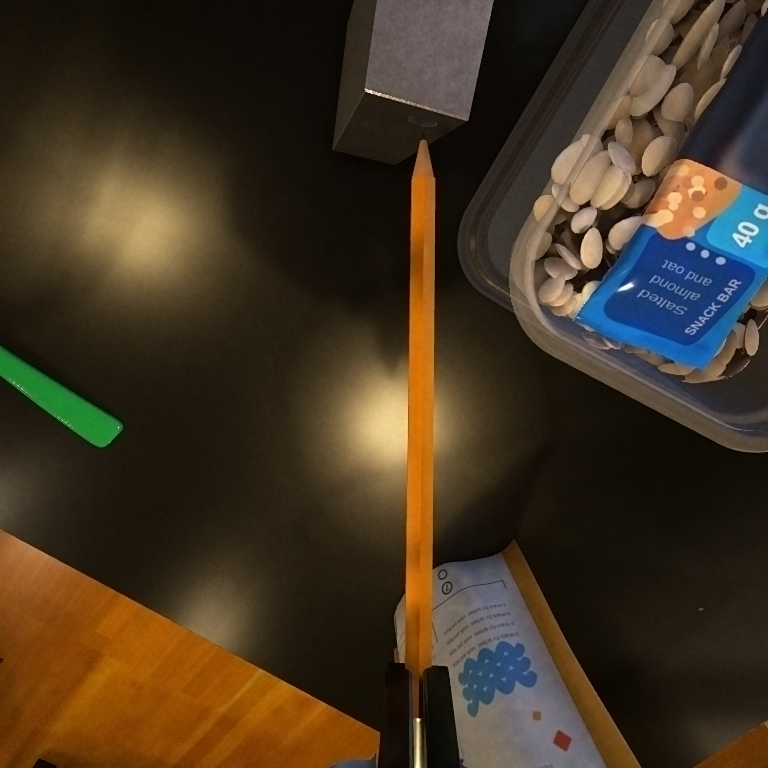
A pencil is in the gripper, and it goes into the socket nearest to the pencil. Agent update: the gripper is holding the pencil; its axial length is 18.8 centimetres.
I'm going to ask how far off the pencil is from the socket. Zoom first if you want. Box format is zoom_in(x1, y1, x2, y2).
zoom_in(340, 80, 500, 240)
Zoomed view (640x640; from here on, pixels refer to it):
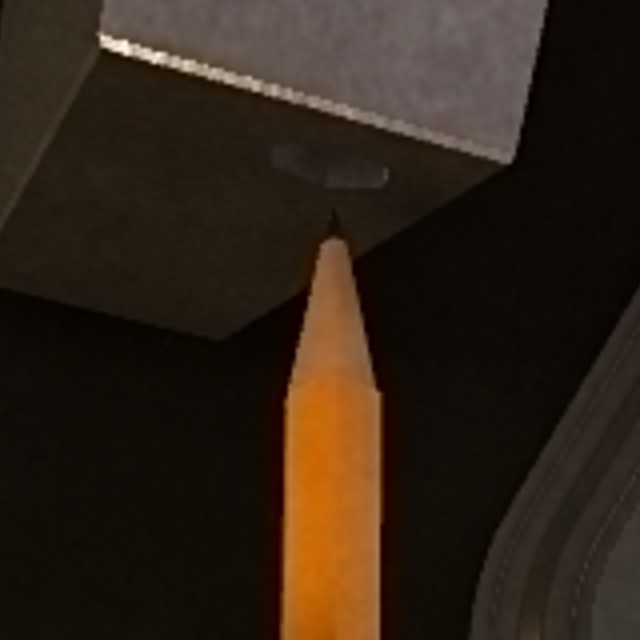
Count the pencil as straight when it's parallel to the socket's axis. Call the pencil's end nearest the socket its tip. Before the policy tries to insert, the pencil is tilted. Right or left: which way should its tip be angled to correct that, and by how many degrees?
Right, 9 degrees
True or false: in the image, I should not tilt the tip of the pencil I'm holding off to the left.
True
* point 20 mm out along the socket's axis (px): (277, 451)
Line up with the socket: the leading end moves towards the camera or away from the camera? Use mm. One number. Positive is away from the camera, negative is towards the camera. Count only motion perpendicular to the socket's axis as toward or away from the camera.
-0.1
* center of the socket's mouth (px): (328, 167)
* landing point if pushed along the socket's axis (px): (341, 170)
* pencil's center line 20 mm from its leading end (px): (331, 457)
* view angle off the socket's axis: 75 degrees
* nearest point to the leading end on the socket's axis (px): (321, 207)
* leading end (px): (334, 210)
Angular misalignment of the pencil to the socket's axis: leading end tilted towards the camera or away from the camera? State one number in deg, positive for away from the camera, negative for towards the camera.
24
